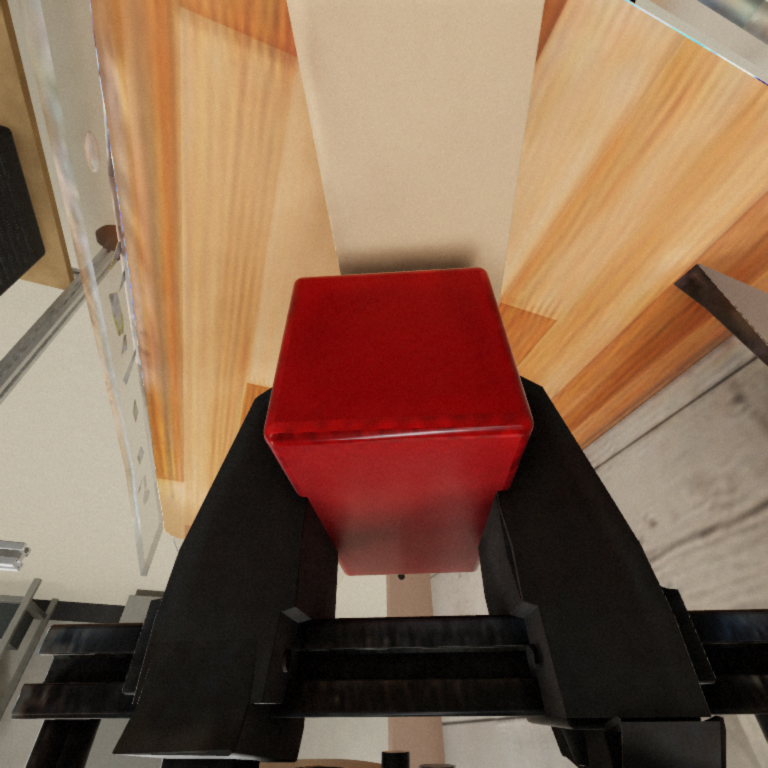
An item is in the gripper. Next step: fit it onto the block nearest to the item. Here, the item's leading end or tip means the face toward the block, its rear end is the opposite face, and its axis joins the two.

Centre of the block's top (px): (421, 237)
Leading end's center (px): (398, 389)
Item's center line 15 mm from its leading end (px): (401, 451)
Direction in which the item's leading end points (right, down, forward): [-0.01, -0.78, 0.63]
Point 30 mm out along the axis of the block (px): (440, 369)
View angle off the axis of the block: 28°
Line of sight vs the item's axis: 52°
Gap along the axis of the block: 5 mm
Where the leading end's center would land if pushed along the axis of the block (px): (398, 372)

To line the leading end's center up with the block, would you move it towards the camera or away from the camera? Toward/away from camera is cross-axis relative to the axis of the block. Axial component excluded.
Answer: Towards

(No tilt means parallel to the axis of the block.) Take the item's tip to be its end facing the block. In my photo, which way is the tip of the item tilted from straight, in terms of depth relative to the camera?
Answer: Toward the camera

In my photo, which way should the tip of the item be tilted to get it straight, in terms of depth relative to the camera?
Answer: Away from the camera

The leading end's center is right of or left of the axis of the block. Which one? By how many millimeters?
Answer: 6 mm left

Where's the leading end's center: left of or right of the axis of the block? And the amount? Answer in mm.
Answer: 6 mm left

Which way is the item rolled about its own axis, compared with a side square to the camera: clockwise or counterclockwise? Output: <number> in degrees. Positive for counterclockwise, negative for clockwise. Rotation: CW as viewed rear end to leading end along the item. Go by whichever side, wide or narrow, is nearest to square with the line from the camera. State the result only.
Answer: 2

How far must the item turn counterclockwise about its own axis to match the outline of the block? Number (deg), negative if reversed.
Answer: 1

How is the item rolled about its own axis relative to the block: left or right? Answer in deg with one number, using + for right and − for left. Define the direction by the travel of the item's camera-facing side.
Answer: 1
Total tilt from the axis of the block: 3°
